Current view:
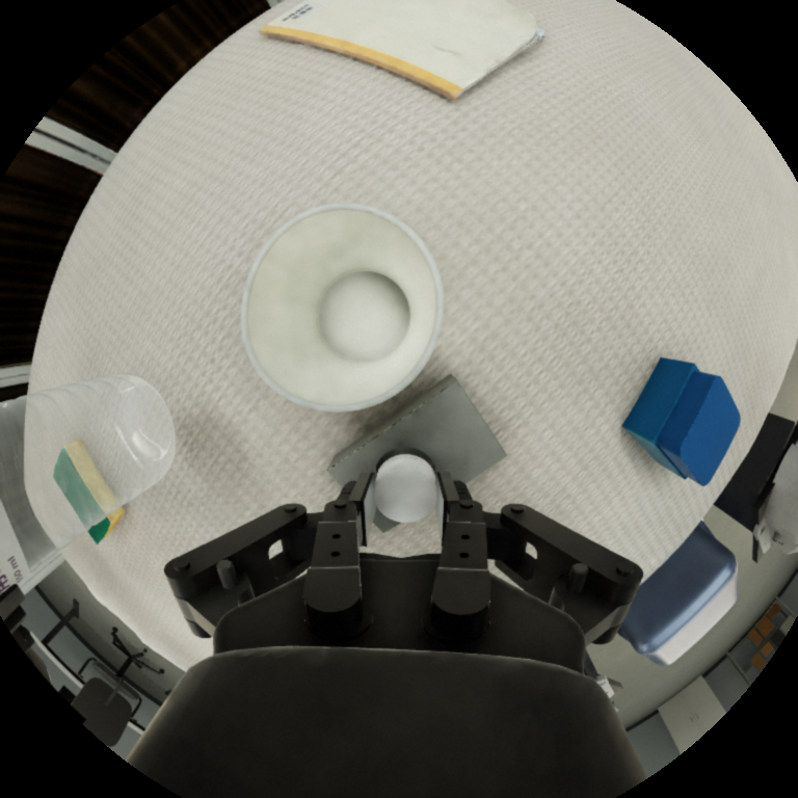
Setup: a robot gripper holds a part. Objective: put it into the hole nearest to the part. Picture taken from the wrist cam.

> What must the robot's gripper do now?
It's lined up and straight, so guide it straight in.
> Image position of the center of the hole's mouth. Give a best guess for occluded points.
(405, 476)
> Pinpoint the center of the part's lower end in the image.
(405, 481)
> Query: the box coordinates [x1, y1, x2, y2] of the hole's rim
[374, 447, 436, 502]
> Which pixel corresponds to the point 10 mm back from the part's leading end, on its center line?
(405, 490)
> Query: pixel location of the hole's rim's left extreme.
(374, 475)
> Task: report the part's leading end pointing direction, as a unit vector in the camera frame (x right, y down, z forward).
[0.04, -0.19, 0.98]
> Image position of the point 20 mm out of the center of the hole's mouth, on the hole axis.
(405, 493)
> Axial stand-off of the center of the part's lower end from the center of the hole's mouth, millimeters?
7.0 mm
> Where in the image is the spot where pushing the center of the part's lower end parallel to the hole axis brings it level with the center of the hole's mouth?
(405, 475)
